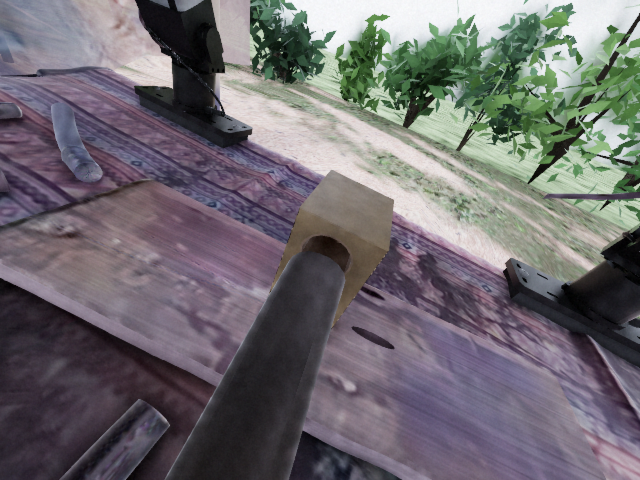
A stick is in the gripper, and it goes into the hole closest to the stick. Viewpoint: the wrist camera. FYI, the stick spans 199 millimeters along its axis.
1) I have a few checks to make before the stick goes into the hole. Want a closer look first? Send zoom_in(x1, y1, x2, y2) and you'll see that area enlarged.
zoom_in(90, 90, 480, 480)
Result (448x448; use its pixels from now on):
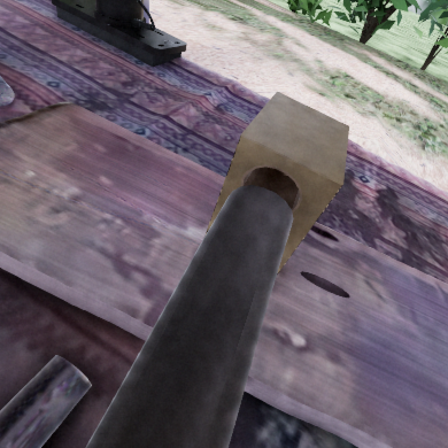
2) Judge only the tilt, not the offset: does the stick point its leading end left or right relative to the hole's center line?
left
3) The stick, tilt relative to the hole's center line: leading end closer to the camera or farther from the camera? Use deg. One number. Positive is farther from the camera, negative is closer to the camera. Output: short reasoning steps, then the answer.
Leading end at (259, 211)
50 mm back along its center line: (185, 388)
If it were straight, that would be at (180, 379)
The difference has a component of 6.3 px farther from the camera
At about 1.58 px/mm, that's 6.3 / 1.58 = 4.0 mm
Its tail end leans asin(4.0 / 50) = 5° that way, so its leading end points closer to the camera
=> -5
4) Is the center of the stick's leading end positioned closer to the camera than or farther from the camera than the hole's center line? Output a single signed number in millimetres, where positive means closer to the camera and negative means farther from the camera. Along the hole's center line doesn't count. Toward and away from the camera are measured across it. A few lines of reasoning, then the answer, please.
Leading end at (259, 211), hole at (270, 192)
Gap along the axis ≈ 24.2 mm
Pushed straight in, it lands at (277, 173)
Its miss has a component of 20.0 px closer to the camera
Scale that way ≈ 1.89 px/mm
Offset = 20.0 / 1.89 = 10.6 mm
=> 10.6
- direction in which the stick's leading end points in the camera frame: [0.28, -0.60, 0.75]
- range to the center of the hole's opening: 11.9 cm
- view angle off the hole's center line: 40°
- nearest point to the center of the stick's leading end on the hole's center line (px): (252, 231)
